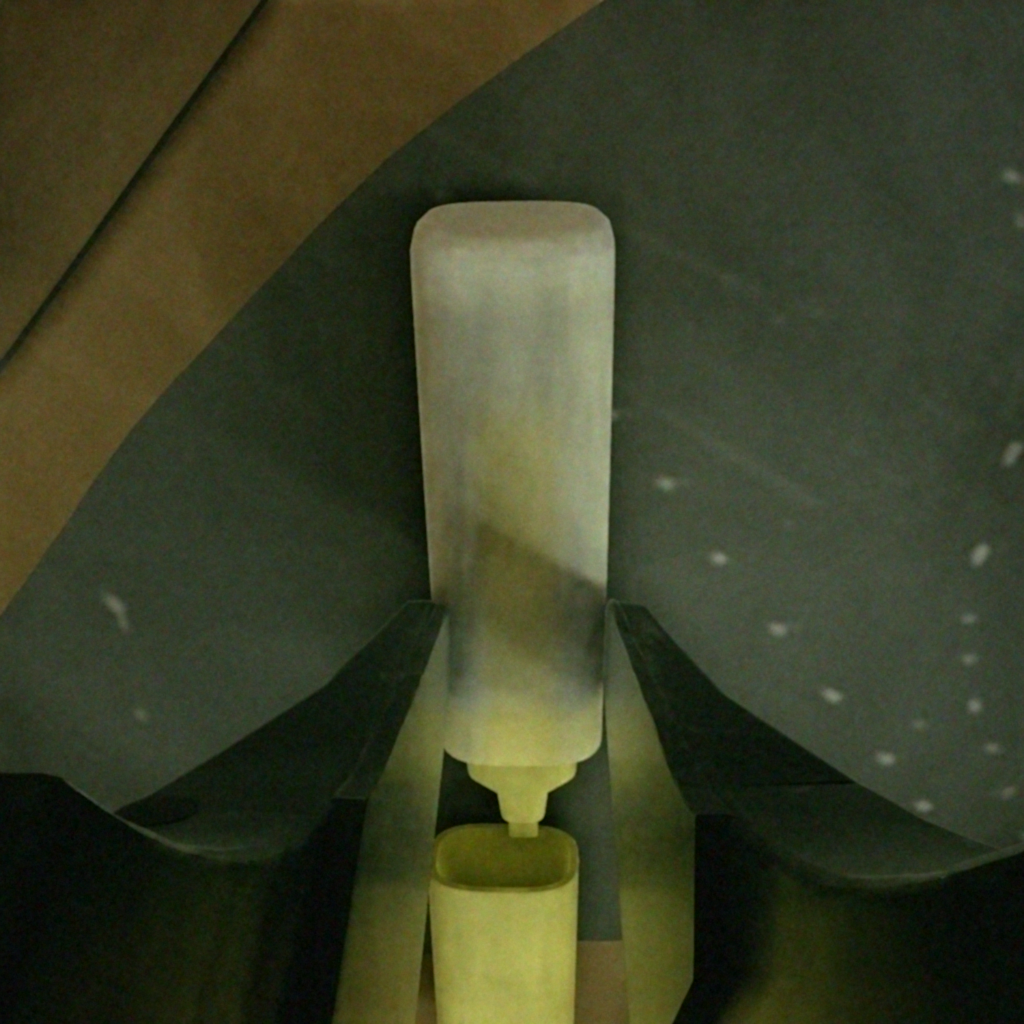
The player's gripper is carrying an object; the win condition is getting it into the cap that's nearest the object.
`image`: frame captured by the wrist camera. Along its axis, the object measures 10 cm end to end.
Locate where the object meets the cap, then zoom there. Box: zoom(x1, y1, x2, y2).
zoom(370, 660, 730, 1020)
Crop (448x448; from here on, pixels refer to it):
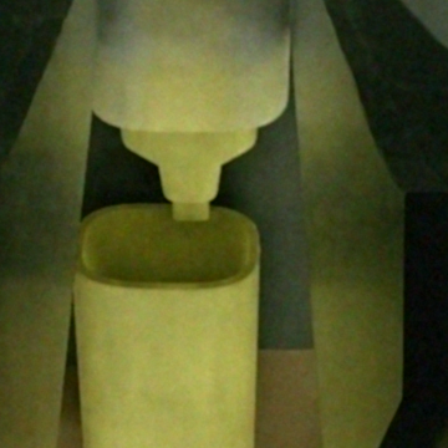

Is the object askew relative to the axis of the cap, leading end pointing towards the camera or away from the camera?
Away

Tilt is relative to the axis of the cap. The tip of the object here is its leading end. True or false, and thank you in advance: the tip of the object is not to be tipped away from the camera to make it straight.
True

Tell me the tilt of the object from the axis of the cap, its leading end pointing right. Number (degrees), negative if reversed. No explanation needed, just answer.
0.5

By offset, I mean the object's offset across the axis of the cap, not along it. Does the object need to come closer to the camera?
Yes.
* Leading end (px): (190, 216)
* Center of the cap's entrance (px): (166, 244)
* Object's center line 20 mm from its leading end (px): (188, 102)
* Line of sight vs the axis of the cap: 48.2 deg
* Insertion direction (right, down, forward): [0.01, 0.91, 0.41]
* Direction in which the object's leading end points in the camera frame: [0.02, 0.84, 0.54]
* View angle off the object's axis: 41.1 deg
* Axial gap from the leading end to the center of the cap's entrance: 2.3 mm
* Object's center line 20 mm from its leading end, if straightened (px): (190, 87)
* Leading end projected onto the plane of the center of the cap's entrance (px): (191, 231)
